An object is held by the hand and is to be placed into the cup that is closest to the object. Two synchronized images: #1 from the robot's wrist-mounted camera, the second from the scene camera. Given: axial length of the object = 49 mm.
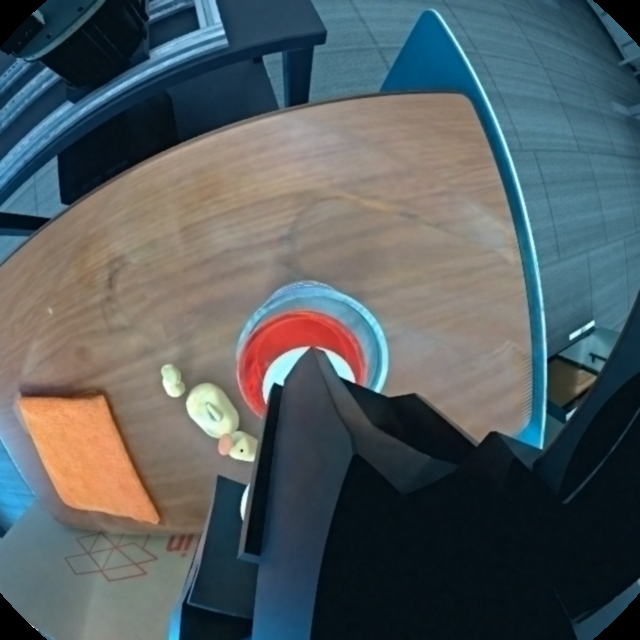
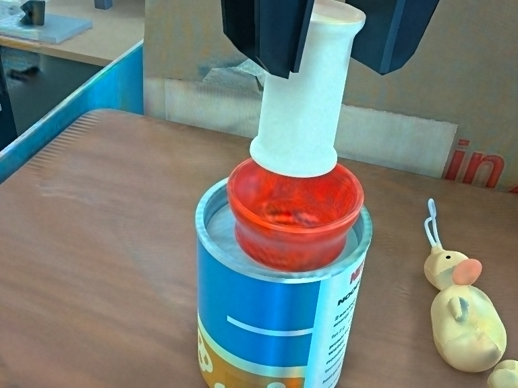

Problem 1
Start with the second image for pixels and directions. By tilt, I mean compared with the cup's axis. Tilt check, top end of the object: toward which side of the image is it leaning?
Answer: Right

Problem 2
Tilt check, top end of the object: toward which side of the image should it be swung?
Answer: Left

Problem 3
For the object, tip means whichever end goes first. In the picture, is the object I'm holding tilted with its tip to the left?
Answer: Yes

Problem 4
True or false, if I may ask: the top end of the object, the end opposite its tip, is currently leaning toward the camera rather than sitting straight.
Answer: False

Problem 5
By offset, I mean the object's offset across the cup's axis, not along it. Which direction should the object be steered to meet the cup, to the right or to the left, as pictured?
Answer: It should be steered to the right.

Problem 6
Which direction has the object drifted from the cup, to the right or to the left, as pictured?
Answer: It has drifted to the left.

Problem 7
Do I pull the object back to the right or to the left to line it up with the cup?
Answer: right
